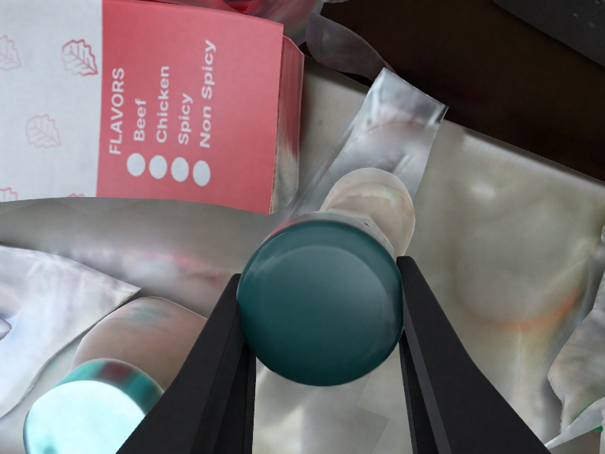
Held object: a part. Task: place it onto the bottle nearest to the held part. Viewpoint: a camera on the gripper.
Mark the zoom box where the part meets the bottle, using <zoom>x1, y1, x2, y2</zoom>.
<zoom>250, 150, 460, 360</zoom>
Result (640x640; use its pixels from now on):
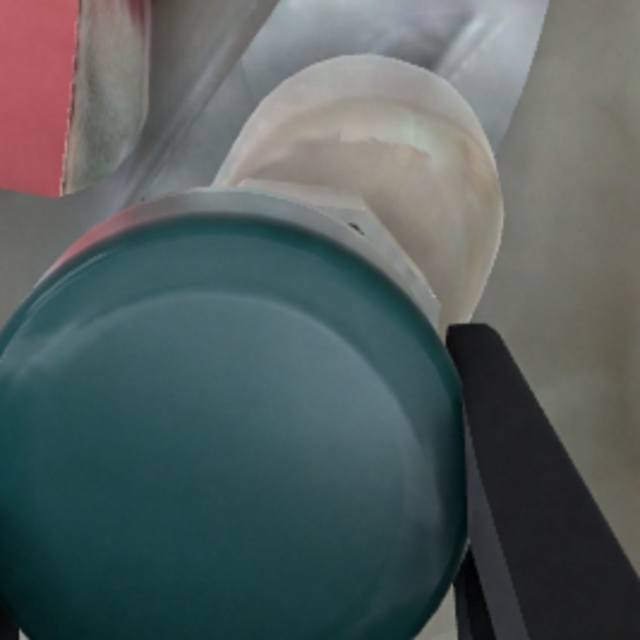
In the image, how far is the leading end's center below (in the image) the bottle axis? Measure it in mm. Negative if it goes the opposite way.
-0.3
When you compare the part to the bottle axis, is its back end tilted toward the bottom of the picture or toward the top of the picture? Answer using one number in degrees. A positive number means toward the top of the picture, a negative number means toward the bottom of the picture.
0
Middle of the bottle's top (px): (286, 348)
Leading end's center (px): (222, 404)
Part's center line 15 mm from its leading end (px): (218, 453)
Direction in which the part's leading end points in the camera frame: [0.06, -0.13, 0.99]
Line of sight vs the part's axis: 14°
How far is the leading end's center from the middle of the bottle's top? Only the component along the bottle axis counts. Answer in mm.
Can't tell exactly when looking along the axis: about 21 to 38 mm. A side view would settle it.
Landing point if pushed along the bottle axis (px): (232, 344)
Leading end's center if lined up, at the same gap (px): (286, 409)
